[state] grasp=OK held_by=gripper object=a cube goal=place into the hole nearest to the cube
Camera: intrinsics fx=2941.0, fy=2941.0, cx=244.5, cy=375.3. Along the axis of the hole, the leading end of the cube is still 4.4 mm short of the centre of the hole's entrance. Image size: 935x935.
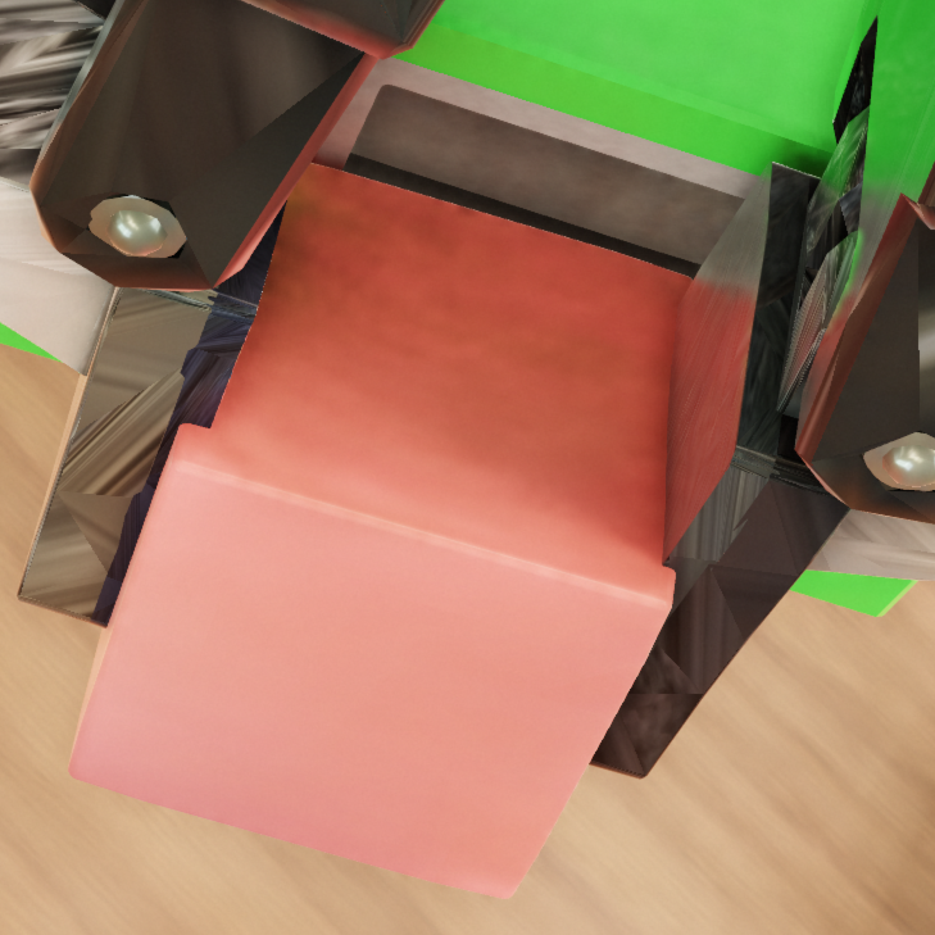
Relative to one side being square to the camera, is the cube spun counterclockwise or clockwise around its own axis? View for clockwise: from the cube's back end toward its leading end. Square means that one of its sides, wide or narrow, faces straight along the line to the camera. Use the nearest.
clockwise

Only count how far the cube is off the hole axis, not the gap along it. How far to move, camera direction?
5.9 mm toward the camera.

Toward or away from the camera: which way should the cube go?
Toward the camera

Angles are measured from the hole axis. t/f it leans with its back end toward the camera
true

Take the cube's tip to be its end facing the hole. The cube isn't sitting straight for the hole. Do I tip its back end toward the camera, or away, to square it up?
Away

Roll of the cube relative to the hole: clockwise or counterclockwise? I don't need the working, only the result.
counterclockwise

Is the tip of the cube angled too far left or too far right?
Too far left

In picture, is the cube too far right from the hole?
No
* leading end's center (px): (408, 371)
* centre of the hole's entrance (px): (541, 290)
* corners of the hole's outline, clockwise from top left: (383, 81), (857, 235), (676, 469), (263, 338)
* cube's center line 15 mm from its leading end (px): (380, 537)
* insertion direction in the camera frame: [0.22, -0.83, 0.52]
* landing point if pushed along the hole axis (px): (421, 316)
